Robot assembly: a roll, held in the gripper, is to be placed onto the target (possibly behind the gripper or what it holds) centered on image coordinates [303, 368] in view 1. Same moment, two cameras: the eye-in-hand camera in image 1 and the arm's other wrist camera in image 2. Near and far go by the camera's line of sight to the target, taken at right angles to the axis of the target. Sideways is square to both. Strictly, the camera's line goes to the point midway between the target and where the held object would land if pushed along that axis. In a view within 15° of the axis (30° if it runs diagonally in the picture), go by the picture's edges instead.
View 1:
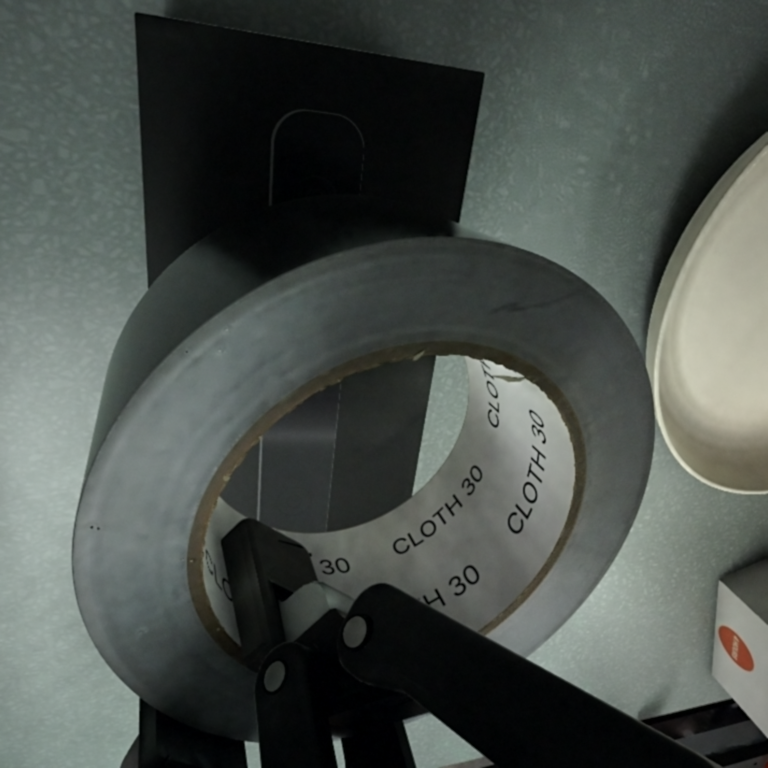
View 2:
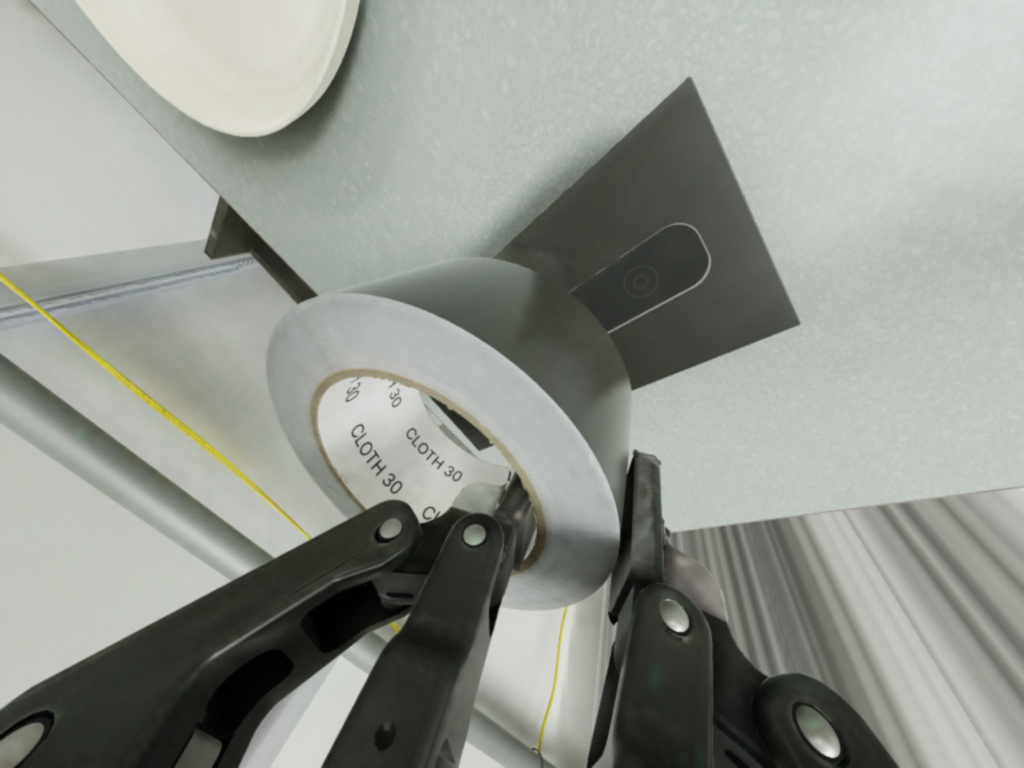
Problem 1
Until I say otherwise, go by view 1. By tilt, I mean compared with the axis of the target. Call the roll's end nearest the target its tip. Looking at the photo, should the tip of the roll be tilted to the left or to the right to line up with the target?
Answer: To the right.

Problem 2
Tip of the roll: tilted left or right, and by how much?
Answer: Left by 4°

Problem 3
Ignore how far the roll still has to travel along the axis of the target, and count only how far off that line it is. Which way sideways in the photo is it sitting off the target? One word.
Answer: right

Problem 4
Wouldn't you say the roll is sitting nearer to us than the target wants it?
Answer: Yes
